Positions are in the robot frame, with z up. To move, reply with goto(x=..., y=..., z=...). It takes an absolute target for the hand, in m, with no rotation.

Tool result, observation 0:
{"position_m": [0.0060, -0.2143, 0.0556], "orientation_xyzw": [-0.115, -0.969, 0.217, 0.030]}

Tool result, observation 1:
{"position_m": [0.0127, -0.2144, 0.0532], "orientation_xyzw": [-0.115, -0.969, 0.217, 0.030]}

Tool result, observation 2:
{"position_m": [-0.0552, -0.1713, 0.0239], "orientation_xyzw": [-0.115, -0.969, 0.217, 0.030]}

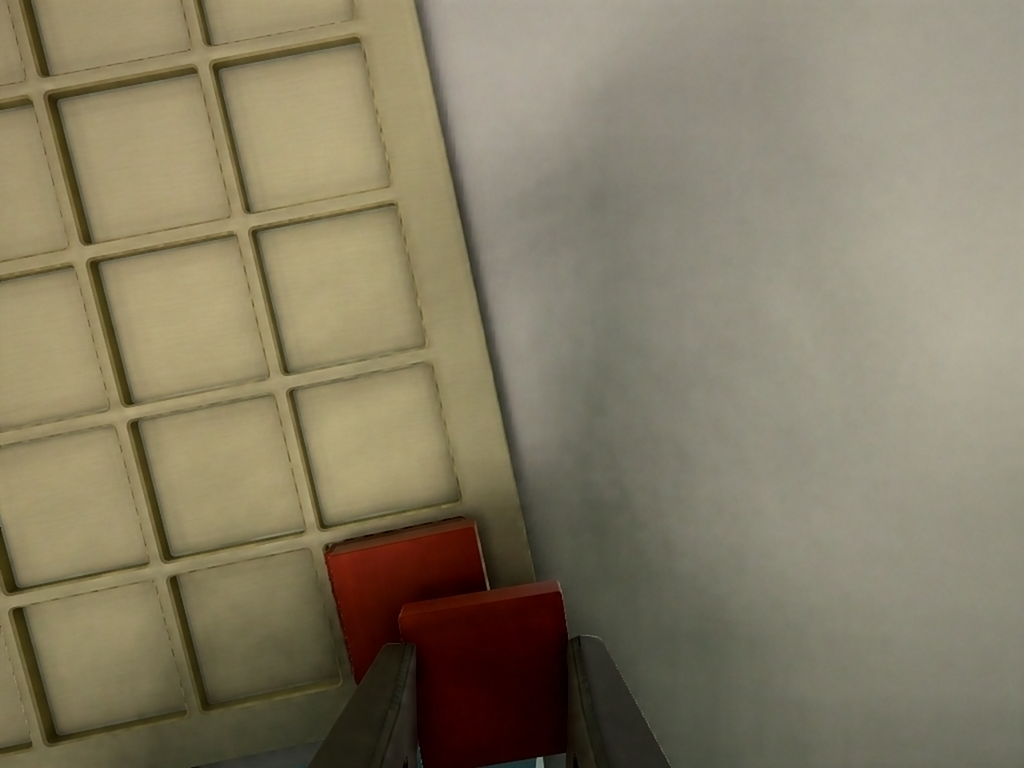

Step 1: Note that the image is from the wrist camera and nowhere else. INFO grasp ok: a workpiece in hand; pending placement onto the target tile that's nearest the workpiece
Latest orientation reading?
[-0.115, -0.969, 0.217, 0.030]

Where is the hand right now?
[-0.0552, -0.1713, 0.0239]
